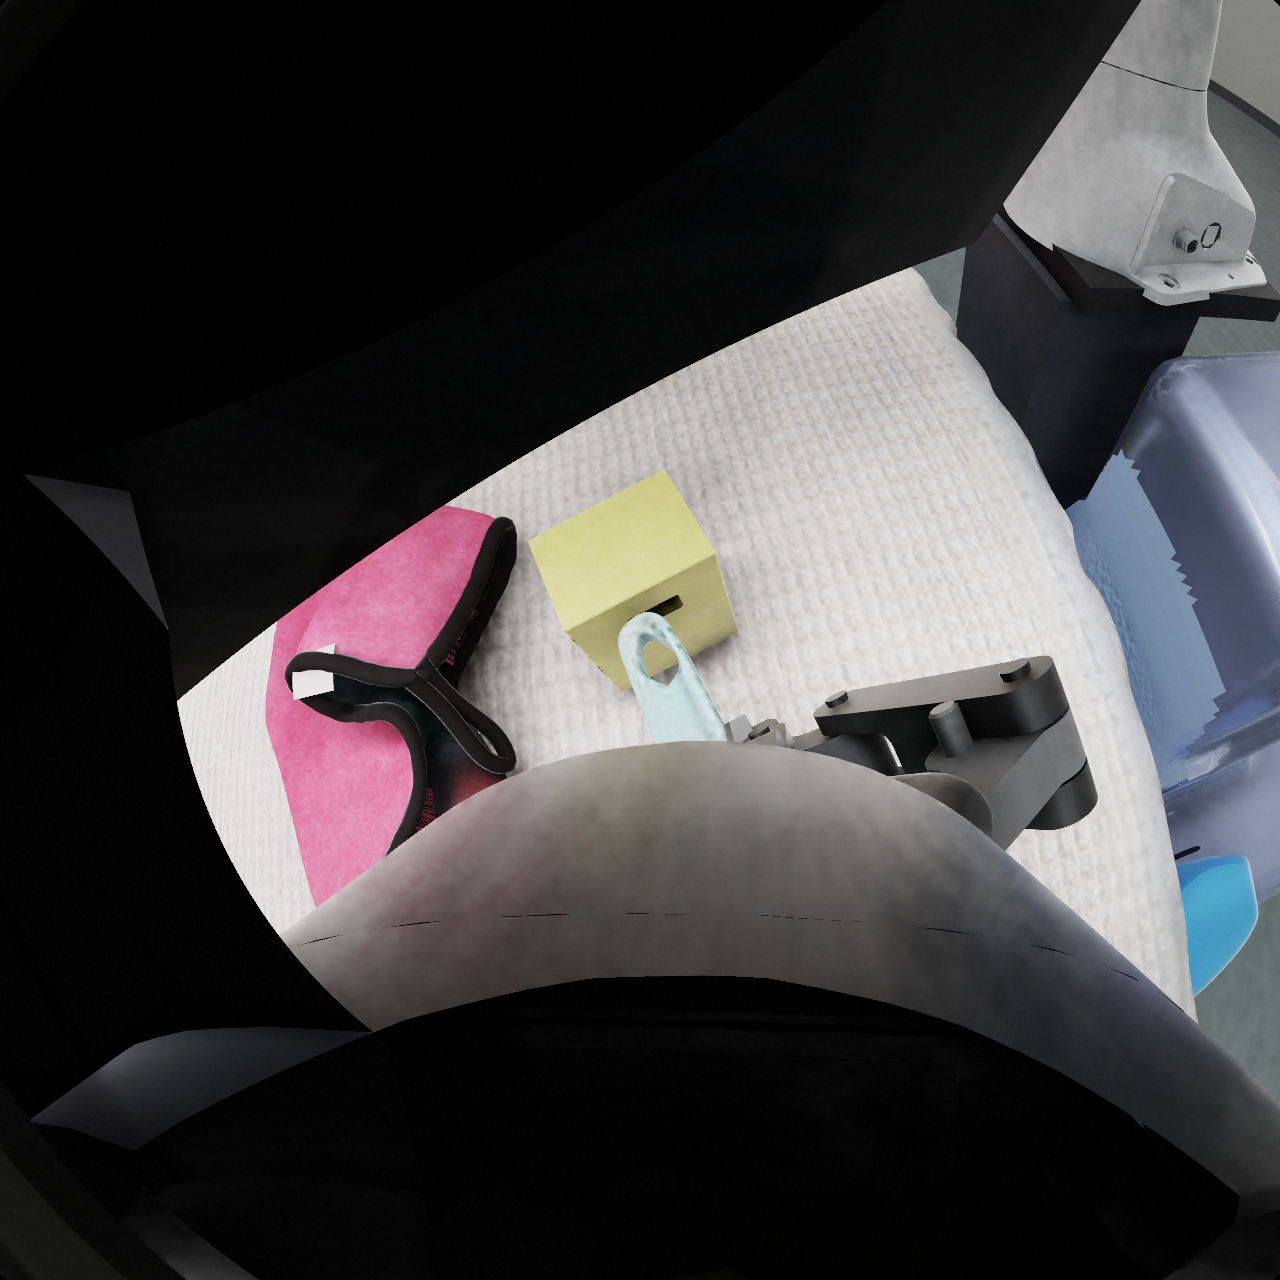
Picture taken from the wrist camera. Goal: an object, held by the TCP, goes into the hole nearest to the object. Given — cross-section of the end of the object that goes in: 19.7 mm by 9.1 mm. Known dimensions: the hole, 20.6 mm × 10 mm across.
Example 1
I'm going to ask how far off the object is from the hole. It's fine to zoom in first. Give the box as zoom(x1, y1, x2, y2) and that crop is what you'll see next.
zoom(520, 540, 730, 750)
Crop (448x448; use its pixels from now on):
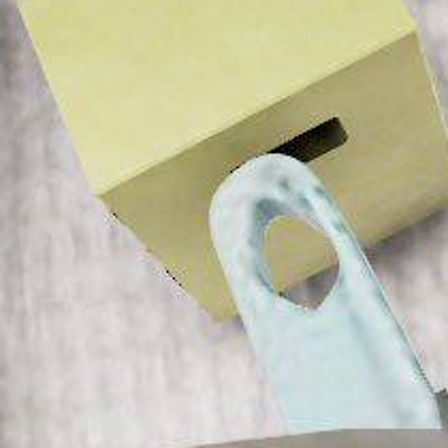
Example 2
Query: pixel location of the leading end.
[253, 171]
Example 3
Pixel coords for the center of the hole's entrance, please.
[288, 156]
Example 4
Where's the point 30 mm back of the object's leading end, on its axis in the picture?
[329, 336]
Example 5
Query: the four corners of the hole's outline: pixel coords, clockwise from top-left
[225, 173], [338, 114], [349, 141], [241, 197]
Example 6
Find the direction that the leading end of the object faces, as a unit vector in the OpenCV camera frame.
[-0.37, -0.81, 0.46]
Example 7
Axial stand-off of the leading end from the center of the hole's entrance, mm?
6.3 mm
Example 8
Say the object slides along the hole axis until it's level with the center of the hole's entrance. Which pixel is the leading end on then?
[237, 140]
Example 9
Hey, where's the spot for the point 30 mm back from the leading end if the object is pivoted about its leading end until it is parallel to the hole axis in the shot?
[332, 335]
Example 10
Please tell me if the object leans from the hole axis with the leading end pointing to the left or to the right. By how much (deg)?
Right, 0.8°
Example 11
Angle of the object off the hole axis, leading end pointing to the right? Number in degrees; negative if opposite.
0.8
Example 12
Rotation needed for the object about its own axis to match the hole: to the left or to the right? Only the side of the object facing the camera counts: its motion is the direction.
Right
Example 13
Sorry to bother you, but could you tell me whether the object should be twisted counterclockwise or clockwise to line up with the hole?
Clockwise
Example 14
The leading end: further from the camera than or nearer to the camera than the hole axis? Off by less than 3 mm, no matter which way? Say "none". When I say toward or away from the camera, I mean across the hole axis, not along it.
Nearer
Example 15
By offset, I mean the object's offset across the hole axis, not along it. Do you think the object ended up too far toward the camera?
Yes
